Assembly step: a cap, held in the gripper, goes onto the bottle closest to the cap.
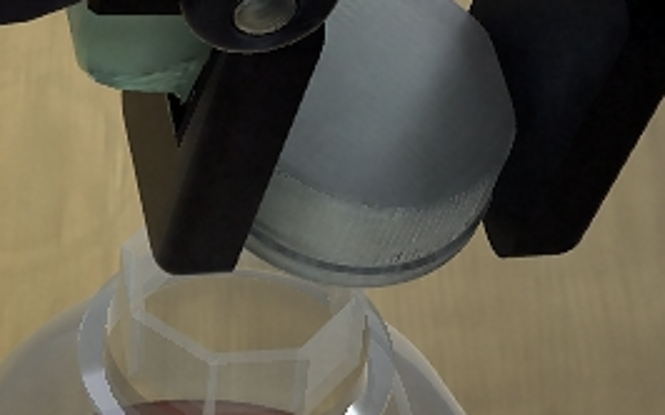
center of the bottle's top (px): [242, 274]
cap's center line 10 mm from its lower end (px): [363, 94]
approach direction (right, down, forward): [0.03, 0.73, 0.68]
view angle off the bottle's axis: 44°
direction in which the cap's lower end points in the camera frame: [-0.11, 0.56, 0.82]
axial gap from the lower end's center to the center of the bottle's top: 9.3 mm
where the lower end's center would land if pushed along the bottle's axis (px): [327, 225]
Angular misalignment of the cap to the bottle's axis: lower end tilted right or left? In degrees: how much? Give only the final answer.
left, 10°
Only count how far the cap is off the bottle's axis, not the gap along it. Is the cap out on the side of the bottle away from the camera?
Yes
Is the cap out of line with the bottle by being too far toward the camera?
No
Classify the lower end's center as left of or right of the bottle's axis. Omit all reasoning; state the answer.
right
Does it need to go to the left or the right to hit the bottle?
left
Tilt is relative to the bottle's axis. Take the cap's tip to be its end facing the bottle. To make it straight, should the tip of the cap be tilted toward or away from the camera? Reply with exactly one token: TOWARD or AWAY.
TOWARD
